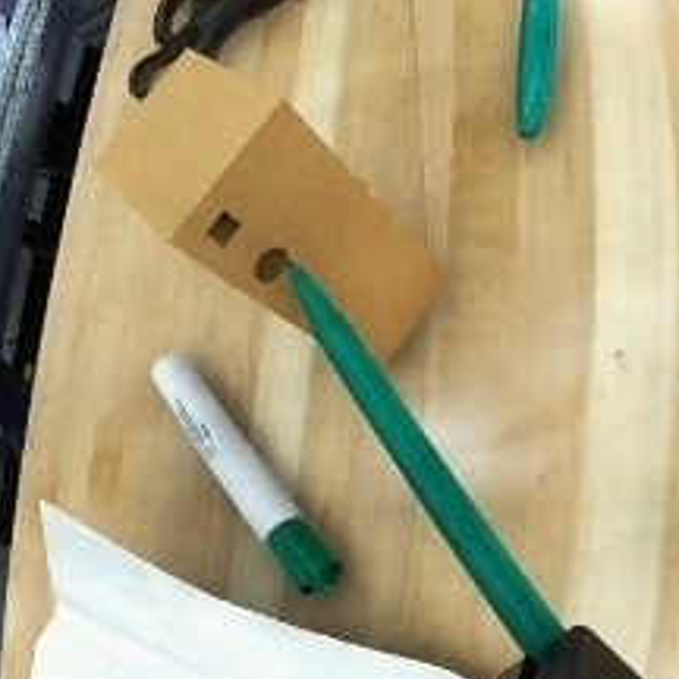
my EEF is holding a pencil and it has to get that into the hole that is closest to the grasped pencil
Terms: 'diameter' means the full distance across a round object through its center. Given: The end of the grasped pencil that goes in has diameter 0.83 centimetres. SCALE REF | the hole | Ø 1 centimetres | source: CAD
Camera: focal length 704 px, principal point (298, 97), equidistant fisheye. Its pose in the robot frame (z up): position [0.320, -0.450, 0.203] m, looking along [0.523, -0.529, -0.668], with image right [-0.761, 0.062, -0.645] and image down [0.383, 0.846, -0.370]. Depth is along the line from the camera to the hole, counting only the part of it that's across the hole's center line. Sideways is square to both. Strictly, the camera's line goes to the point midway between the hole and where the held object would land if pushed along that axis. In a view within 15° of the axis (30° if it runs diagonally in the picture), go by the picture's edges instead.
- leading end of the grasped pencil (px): (288, 260)
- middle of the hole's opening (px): (271, 265)
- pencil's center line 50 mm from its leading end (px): (391, 420)
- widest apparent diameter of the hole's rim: 41 px
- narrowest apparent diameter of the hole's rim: 27 px
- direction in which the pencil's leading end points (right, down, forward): [-0.43, -0.51, 0.74]
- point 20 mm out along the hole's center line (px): (321, 305)
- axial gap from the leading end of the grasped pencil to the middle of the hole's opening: 3 mm
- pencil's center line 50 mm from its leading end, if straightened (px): (435, 372)
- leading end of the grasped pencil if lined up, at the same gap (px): (277, 270)
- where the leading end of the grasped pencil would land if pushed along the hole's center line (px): (281, 255)
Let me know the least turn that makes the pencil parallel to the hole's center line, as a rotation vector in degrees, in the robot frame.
[-1, -1, 16]
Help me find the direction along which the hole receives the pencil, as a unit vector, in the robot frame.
[0.73, -0.68, 0.00]
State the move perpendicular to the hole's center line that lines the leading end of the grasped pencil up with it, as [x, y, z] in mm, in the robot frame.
[2.2, 2.3, 1.6]
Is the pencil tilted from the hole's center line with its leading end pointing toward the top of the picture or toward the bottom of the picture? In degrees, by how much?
up, 16°
